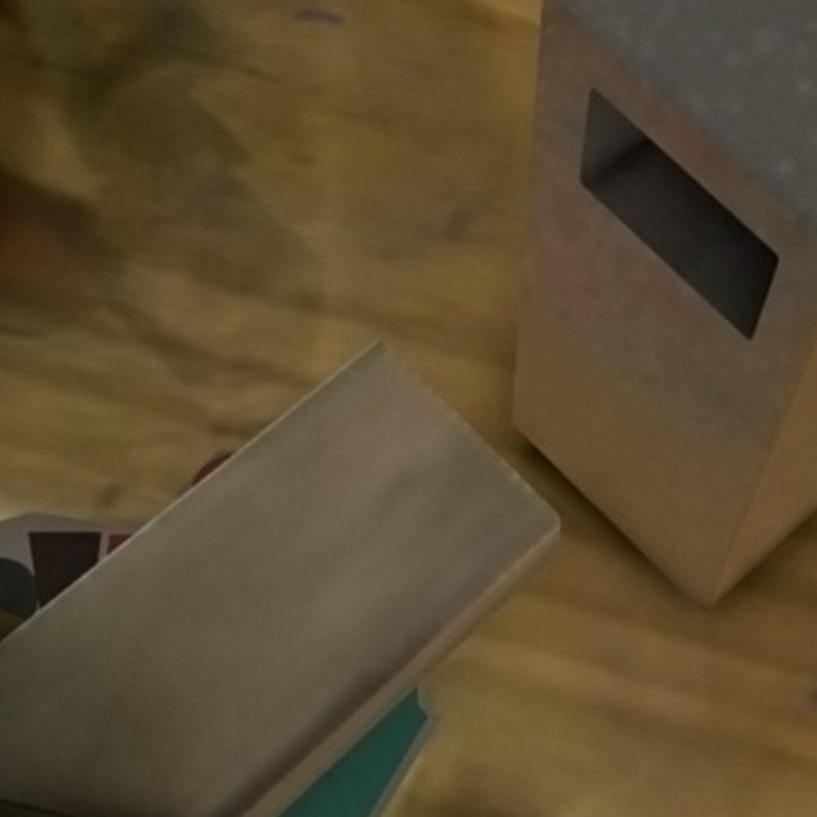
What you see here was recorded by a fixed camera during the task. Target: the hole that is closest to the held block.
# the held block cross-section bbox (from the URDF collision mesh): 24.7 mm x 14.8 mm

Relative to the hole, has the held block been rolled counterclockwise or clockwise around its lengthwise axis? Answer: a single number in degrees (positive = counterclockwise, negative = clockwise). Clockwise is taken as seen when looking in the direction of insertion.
-6
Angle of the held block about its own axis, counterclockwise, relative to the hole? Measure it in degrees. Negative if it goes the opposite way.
-6
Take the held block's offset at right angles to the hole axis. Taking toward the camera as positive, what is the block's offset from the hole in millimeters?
-13 mm
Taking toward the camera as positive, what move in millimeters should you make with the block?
13 mm
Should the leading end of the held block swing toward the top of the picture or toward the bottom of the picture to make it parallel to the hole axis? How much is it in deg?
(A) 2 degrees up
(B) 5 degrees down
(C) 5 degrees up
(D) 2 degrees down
B
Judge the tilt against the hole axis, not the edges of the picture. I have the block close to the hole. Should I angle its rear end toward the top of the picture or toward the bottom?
Top
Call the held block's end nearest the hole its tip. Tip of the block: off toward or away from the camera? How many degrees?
Toward, 8°
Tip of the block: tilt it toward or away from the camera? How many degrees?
Away, 8°
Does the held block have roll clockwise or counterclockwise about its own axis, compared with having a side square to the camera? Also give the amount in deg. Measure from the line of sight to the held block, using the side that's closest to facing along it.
Counterclockwise, 14 degrees
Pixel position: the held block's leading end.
[474, 447]
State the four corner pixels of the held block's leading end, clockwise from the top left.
[379, 335], [563, 517], [562, 551], [394, 384]
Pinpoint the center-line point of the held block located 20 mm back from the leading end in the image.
[306, 593]
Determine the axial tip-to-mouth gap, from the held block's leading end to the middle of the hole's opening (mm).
26 mm
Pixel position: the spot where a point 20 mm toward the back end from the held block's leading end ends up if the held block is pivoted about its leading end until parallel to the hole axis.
[297, 579]
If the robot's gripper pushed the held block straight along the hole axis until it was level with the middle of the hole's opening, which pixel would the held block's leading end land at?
[665, 304]
